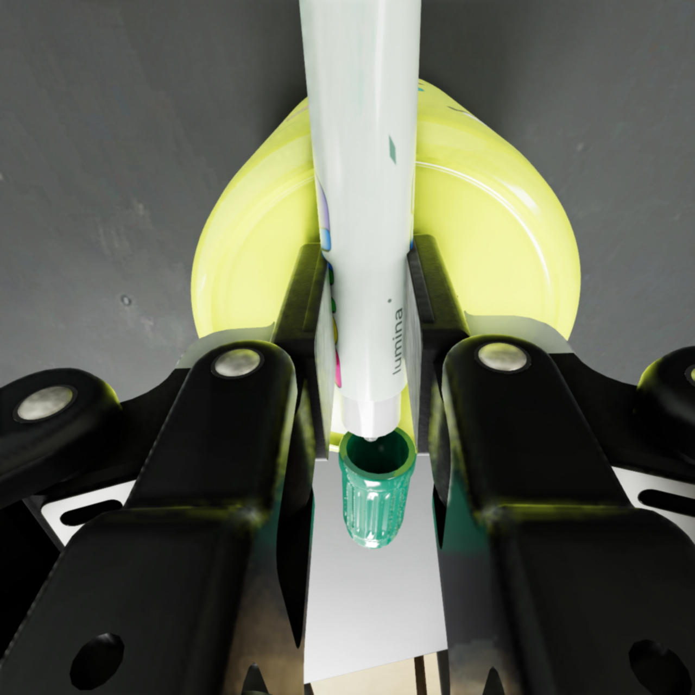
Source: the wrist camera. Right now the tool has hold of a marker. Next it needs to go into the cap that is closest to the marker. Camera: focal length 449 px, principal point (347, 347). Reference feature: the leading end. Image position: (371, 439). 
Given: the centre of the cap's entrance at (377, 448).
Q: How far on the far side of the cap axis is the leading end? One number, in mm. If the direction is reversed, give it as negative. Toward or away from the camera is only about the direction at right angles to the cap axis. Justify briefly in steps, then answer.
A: Leading end at (371, 439), cap at (377, 448)
Gap along the axis ≈ 1.5 mm
Pushed straight in, it lands at (370, 443)
Its miss has a component of 4.8 px farther from the camera
Scale that way ≈ 3.14 px/mm
Offset = 4.8 / 3.14 = 1.5 mm
=> 1.5

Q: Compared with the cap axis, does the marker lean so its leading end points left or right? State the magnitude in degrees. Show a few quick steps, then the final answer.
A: Leading end at (371, 439)
50 mm back along its center line: (365, 239)
If it were straight, that would be at (381, 239)
The difference has a component of 16.3 px left
At about 5.71 px/mm, that's 16.3 / 5.71 = 2.9 mm
Its rear end leans asin(2.9 / 50) = 3° that way, so its leading end points right
=> Right, 3 deg

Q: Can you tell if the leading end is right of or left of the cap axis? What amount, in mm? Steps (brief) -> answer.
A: Leading end at (371, 439), cap at (377, 448)
Gap along the axis ≈ 1.5 mm
Pushed straight in, it lands at (370, 443)
Its miss has a component of 7.0 px left
Scale that way ≈ 4.18 px/mm
Offset = 7.0 / 4.18 = 1.7 mm
=> Left, 1.7 mm

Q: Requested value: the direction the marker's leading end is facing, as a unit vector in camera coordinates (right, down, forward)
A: [0.05, 0.82, 0.57]
